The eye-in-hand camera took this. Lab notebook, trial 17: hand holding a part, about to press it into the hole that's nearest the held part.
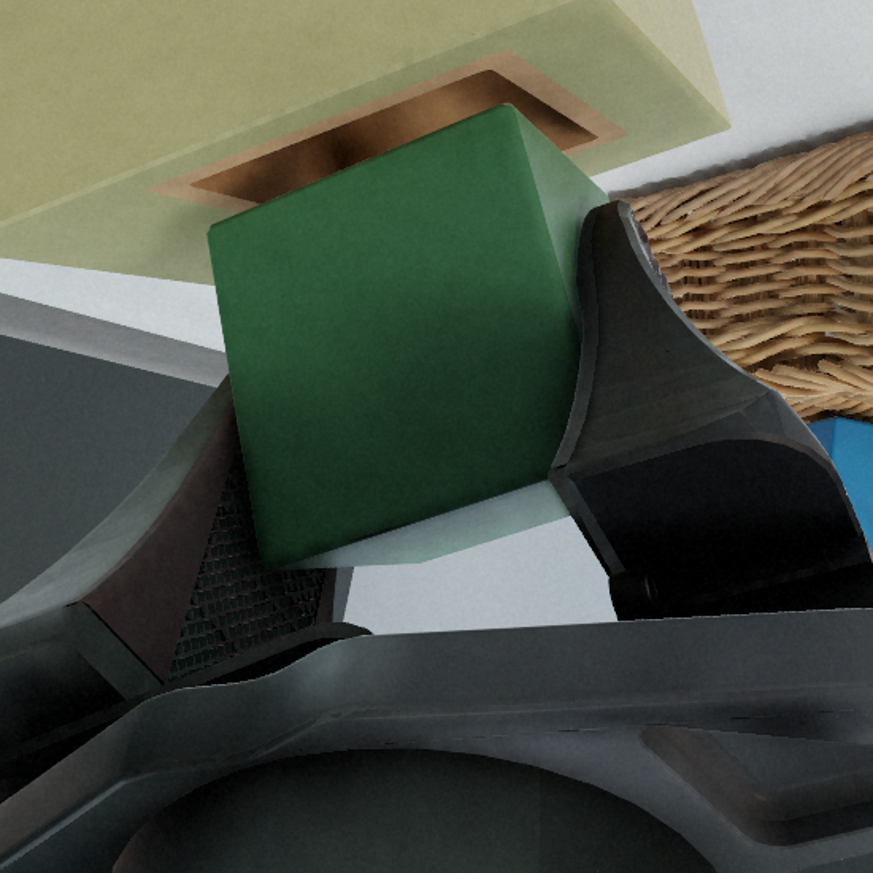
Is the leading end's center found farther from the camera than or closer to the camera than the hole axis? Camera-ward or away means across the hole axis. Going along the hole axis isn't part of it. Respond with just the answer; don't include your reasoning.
Closer

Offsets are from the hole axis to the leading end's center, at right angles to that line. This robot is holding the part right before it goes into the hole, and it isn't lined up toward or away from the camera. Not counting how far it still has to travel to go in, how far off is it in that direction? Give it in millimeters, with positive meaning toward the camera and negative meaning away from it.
+2.3 mm

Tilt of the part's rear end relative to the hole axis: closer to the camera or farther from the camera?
Closer

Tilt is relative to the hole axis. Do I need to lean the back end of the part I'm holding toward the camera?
No.

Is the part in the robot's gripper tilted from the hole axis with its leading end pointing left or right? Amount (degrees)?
Left, 1.2°

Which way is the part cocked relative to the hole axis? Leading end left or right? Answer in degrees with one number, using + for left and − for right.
1.2

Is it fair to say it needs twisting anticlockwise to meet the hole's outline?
Yes

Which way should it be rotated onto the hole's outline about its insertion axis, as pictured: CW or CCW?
CCW

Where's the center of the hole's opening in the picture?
x=409, y=159

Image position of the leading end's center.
x=421, y=207

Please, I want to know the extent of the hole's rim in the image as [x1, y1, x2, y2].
[186, 67, 599, 226]

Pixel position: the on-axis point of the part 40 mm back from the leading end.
x=485, y=453

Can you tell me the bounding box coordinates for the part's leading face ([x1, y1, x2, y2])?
[201, 95, 607, 289]

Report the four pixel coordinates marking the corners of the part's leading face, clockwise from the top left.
x=201, y=225, x=509, y=95, x=607, y=191, x=356, y=289

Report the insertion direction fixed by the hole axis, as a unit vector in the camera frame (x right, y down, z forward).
[-0.24, -0.93, 0.26]

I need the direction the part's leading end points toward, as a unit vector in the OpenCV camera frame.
[-0.26, -0.89, 0.38]

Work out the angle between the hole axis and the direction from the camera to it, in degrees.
73.0°

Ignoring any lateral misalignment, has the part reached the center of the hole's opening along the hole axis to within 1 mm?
No

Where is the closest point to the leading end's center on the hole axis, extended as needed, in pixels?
x=421, y=210

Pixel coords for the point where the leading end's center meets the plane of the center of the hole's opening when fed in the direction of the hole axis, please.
x=409, y=155
